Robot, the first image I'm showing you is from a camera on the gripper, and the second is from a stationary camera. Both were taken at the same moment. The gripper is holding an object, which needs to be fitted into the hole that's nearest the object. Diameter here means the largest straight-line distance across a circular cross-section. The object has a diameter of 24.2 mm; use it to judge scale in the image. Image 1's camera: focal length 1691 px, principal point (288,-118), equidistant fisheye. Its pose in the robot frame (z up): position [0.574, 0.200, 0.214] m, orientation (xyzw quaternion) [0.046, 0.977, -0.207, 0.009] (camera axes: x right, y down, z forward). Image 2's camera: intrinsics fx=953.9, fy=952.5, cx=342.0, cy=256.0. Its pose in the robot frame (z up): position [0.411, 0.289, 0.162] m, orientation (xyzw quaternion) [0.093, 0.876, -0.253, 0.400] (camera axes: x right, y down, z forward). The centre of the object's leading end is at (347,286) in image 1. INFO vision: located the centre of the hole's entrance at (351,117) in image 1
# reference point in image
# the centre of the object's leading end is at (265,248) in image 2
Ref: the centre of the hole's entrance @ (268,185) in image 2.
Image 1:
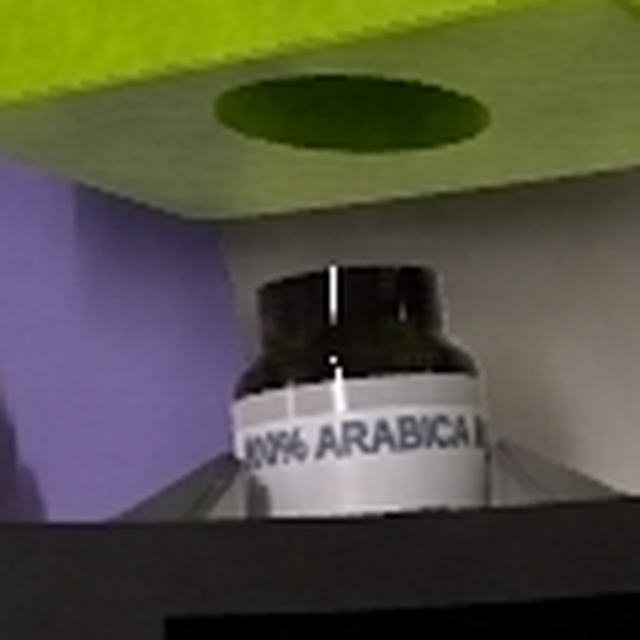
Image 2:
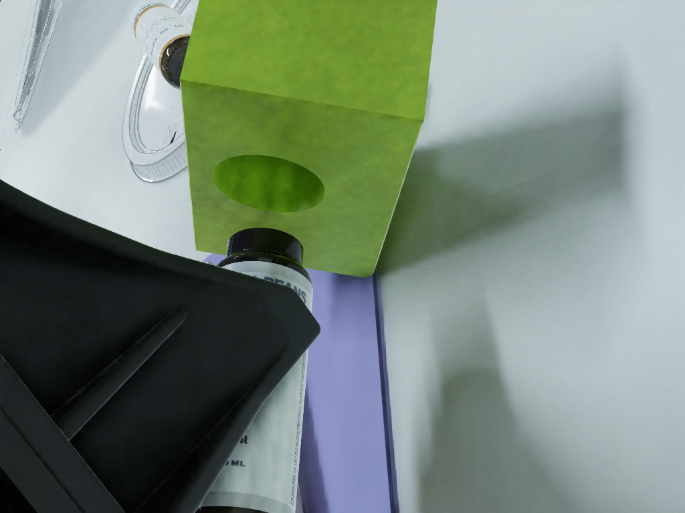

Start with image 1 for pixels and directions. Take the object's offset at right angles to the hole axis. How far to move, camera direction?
2.2 mm toward the camera.
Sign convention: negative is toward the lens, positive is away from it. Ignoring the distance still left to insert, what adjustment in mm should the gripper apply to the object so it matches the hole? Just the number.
-2.2
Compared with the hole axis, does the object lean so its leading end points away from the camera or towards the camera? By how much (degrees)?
away, 1°
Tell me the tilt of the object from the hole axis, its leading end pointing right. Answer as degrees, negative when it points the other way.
-8
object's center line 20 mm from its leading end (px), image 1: (366,489)
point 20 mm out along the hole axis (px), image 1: (342,316)
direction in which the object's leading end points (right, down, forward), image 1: [-0.08, -0.90, 0.42]
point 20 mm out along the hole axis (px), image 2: (255,258)
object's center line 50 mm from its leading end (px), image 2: (242,448)
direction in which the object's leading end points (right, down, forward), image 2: [0.05, -0.85, 0.53]
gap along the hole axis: 0.0166 m
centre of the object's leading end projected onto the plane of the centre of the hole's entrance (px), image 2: (276,188)
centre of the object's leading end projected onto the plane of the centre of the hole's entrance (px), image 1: (354,123)
